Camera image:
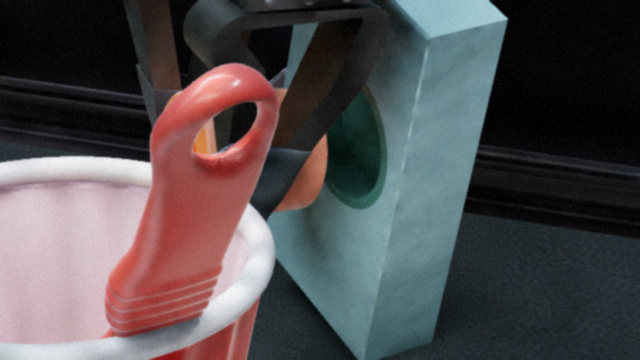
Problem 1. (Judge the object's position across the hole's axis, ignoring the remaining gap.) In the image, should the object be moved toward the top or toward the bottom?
Top

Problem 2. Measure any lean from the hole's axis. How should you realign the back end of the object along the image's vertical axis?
Tilt it down

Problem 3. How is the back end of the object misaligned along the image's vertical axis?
Tilted up

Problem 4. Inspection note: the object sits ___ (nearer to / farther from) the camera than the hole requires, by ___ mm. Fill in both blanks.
Farther from, 6.3 mm
